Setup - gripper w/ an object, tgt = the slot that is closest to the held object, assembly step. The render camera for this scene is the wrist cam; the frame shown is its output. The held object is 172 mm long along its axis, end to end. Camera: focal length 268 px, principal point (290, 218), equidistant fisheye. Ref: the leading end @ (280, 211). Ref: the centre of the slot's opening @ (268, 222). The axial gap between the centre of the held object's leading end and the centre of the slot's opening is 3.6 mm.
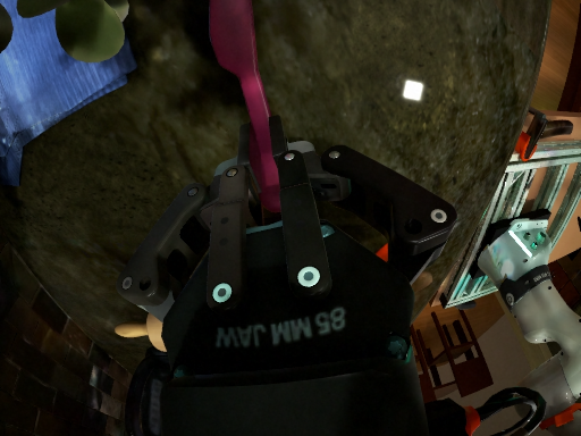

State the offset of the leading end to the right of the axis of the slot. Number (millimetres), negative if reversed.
+9.8
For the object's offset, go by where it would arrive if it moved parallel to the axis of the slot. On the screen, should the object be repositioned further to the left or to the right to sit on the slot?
It should be repositioned further to the left.
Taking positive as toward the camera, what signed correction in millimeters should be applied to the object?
+4.0 mm
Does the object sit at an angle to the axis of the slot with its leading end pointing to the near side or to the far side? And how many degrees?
1° to the far side
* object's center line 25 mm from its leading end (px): (273, 182)
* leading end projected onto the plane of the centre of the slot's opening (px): (281, 215)
